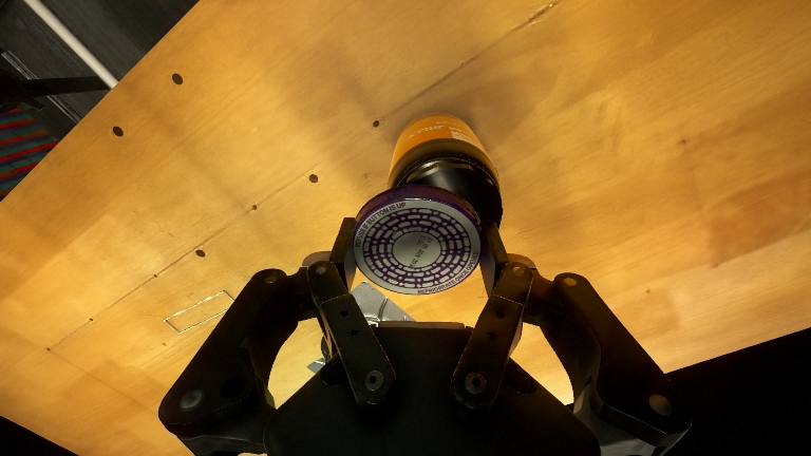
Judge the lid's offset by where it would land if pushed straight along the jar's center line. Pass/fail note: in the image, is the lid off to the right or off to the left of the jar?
Off to the left
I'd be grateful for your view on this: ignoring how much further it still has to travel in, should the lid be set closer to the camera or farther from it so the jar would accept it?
closer
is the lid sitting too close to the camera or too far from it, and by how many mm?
too far from the camera, 4.5 mm
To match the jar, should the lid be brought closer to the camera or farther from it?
Closer
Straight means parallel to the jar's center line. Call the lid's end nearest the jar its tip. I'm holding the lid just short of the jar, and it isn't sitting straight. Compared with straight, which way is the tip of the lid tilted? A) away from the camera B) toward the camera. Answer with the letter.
B
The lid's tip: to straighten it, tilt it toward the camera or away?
Away, by 10°.
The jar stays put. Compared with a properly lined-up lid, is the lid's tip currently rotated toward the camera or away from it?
The tip is rotated 10° toward the camera.
